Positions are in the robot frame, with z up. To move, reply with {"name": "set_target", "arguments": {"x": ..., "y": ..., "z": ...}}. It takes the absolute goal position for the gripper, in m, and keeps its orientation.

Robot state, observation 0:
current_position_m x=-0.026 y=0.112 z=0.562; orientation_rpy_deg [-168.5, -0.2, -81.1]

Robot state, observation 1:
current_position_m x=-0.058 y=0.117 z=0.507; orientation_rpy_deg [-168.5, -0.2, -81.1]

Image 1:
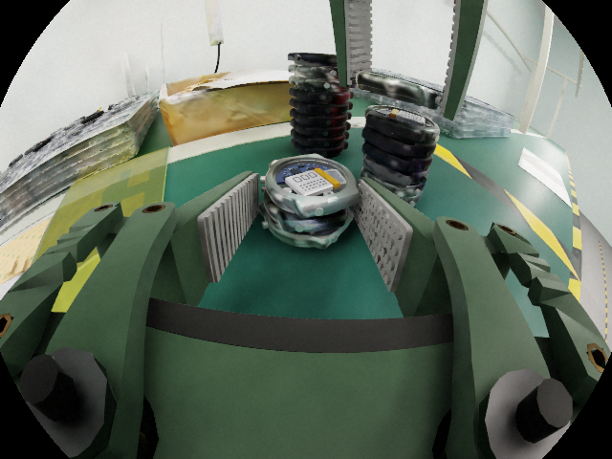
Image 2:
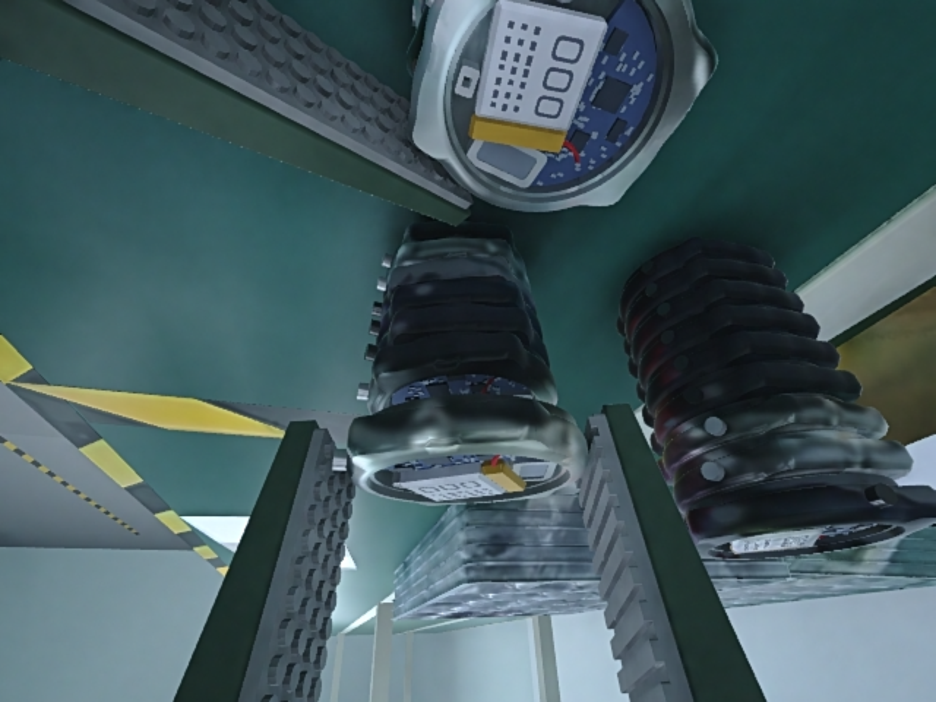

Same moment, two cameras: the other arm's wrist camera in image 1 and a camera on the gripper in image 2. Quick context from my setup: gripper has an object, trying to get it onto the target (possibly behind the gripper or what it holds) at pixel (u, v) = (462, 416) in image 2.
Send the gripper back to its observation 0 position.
{"name": "set_target", "arguments": {"x": -0.026, "y": 0.112, "z": 0.562}}
